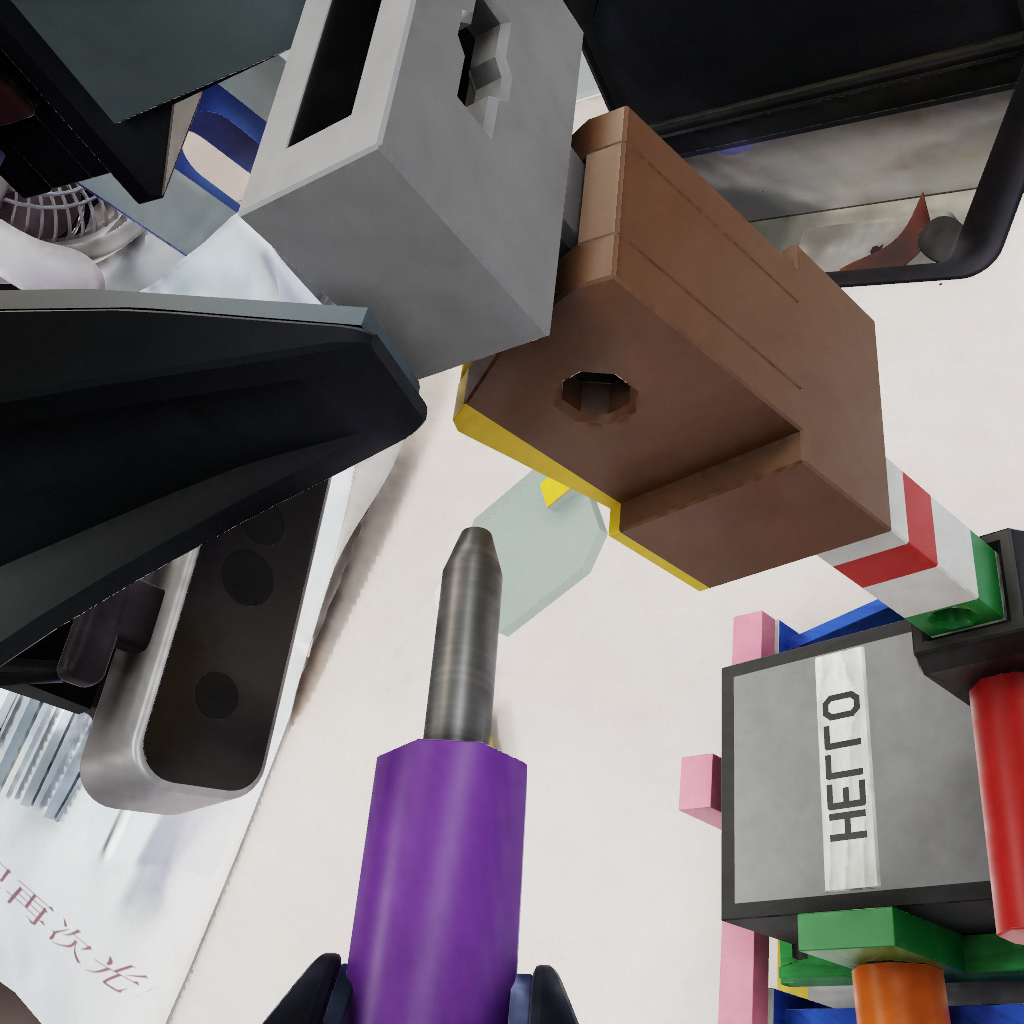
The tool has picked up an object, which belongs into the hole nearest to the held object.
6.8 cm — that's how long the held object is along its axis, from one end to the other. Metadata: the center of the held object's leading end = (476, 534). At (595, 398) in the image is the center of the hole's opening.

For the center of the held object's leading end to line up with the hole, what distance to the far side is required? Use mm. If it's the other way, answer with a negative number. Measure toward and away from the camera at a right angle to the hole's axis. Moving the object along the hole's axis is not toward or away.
-18.4
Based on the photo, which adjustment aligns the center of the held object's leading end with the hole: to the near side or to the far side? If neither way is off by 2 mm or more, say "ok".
Near side
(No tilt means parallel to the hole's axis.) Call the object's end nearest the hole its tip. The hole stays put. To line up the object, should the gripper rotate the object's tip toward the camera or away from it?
Rotate the tip 6.8° toward the camera.
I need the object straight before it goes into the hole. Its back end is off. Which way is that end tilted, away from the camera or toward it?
Toward the camera.
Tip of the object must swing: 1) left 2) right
2
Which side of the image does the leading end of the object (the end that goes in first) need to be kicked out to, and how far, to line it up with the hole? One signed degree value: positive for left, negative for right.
-2.2°
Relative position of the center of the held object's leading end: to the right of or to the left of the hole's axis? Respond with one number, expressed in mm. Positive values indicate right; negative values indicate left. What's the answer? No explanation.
-11.6
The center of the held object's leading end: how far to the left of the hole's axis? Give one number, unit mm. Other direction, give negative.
11.6
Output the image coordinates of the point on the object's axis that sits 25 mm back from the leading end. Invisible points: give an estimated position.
(458, 726)
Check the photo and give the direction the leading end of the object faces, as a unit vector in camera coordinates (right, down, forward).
[0.06, -0.79, 0.60]
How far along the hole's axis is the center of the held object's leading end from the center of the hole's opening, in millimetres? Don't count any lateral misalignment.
8.1 mm
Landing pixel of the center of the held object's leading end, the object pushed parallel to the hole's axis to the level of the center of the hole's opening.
(484, 476)
